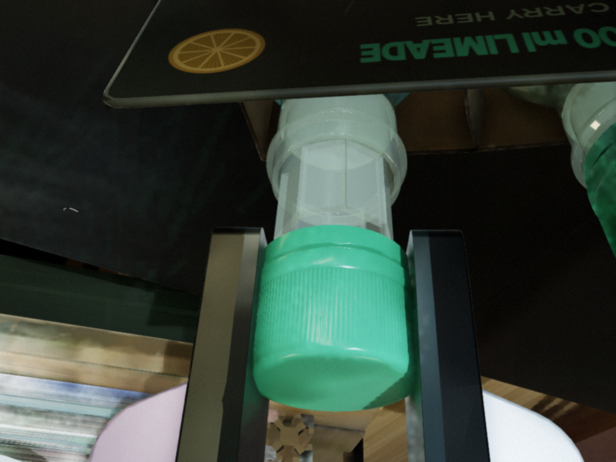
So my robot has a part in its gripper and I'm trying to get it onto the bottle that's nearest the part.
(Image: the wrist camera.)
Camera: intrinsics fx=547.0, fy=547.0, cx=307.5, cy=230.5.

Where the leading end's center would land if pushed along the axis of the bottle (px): (333, 249)
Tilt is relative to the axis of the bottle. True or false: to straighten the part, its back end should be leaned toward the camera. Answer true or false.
true
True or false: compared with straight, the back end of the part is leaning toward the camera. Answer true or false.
false
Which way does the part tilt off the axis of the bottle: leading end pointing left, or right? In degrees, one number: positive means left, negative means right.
1
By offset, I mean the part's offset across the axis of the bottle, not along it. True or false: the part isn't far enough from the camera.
False
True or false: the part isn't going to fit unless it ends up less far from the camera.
True
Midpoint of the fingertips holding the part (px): (334, 258)
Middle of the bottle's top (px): (334, 246)
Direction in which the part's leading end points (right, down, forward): [0.03, -0.81, 0.58]
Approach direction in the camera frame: [0.05, -0.75, 0.66]
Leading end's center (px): (333, 268)
